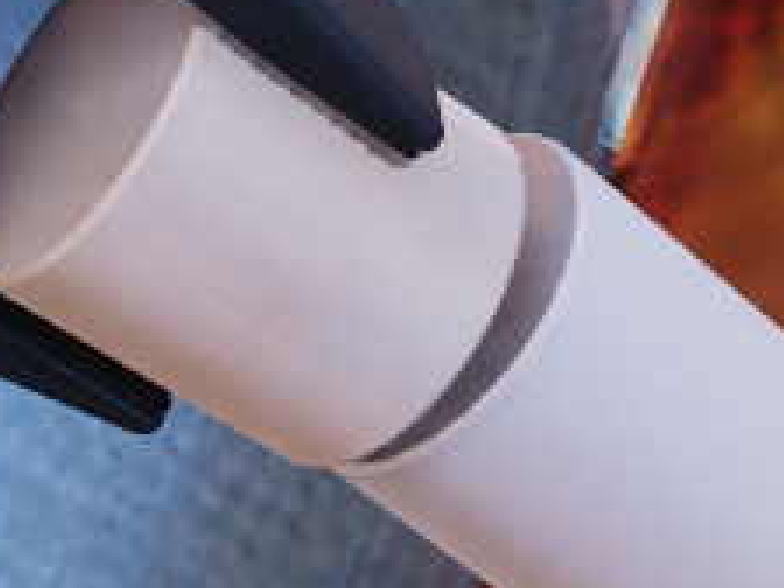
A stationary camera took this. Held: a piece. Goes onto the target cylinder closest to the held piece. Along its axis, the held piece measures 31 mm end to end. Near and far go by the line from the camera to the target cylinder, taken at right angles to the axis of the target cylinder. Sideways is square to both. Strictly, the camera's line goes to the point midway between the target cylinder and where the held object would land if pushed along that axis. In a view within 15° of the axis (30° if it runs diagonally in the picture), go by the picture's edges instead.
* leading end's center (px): (396, 296)
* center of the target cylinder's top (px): (429, 295)
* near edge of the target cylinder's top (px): (518, 361)
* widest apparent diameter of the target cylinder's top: 398 px
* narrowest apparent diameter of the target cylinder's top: 206 px
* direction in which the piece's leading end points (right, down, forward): [0.79, 0.44, 0.43]
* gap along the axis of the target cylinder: 3 mm
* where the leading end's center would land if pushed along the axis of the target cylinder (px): (422, 316)

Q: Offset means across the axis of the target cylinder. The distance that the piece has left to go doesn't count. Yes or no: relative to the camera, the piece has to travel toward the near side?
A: No

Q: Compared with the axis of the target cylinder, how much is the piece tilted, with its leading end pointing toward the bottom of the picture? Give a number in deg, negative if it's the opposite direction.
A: -5

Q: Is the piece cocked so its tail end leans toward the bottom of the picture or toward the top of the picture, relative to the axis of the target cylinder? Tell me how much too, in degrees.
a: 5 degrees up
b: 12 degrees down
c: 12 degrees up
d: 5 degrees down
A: d
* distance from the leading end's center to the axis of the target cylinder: 2 mm
